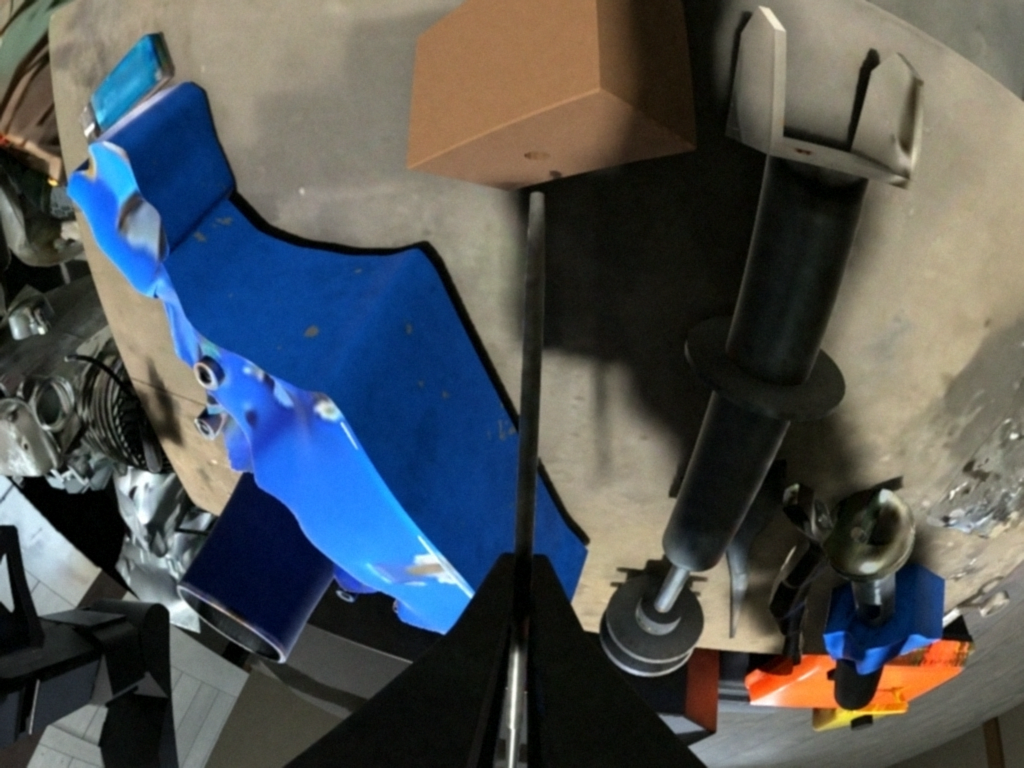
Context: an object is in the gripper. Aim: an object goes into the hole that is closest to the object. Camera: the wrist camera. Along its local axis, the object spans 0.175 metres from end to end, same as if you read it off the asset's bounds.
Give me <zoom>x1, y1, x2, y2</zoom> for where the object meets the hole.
<zoom>380, 100, 630, 350</zoom>
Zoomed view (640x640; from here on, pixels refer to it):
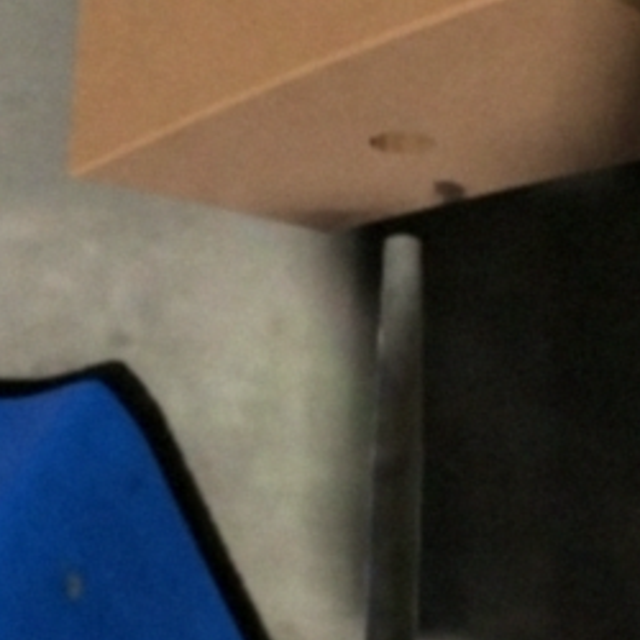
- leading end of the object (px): (403, 242)
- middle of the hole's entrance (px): (402, 142)
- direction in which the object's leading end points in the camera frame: [0.04, -1.00, -0.03]
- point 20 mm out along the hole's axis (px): (399, 356)
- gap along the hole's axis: 10 mm
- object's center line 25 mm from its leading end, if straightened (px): (397, 527)
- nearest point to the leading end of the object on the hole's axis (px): (401, 249)
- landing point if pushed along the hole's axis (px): (404, 133)
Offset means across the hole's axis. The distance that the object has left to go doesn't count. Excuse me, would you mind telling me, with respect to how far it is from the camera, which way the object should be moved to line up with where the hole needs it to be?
Farther from the camera
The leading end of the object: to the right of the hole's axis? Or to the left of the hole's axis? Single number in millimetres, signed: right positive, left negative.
0
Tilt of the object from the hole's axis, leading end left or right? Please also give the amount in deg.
right, 1°
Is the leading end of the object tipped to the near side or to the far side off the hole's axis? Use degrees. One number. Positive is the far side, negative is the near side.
6
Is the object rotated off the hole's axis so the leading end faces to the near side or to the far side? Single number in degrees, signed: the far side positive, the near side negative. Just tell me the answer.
6
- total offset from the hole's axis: 3 mm
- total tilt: 6°
